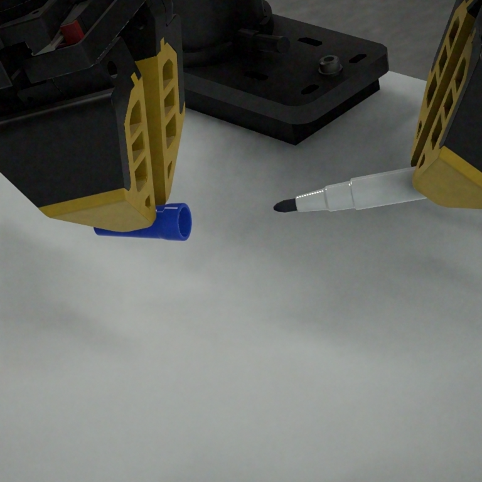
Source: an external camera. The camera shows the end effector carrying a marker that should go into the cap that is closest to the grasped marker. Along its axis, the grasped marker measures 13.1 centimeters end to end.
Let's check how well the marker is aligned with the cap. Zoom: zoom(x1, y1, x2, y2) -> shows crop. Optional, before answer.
zoom(110, 120, 350, 360)
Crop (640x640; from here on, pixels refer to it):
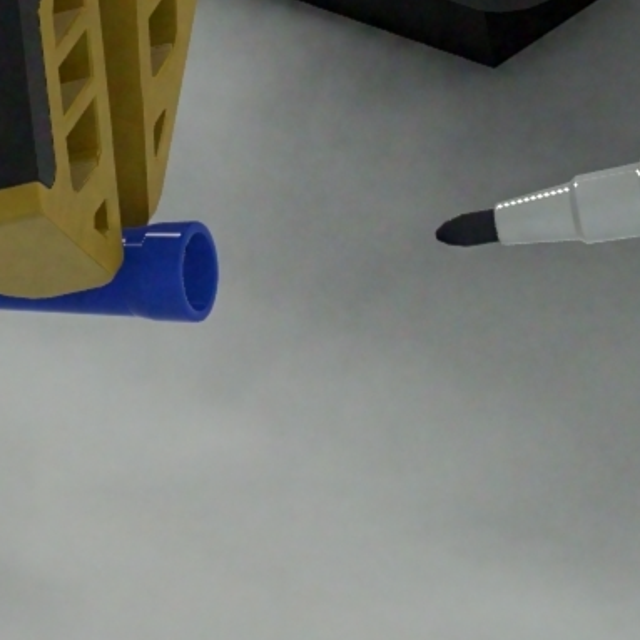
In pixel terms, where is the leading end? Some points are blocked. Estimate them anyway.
(435, 235)
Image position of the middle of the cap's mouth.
(199, 271)
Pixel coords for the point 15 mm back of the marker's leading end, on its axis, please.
(545, 216)
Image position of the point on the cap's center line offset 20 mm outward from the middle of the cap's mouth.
(335, 271)
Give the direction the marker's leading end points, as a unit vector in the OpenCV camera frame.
[-0.97, 0.17, 0.16]
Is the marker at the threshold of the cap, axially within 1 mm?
No
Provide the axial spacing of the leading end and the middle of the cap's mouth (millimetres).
33.6
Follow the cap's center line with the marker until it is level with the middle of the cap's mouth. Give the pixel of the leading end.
(206, 237)
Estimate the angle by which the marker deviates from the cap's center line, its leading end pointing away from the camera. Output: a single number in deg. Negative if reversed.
-12.3
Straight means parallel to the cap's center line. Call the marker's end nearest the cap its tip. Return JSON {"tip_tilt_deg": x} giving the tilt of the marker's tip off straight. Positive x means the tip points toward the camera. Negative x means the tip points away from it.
{"tip_tilt_deg": 12.3}
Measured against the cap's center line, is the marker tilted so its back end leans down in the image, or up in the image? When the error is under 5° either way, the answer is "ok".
Up
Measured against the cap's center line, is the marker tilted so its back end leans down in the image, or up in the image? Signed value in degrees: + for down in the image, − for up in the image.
-9.4
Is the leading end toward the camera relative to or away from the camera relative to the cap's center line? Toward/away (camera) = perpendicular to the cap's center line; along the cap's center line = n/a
Away
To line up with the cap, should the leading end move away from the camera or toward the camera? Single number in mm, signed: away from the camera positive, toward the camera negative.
-2.4
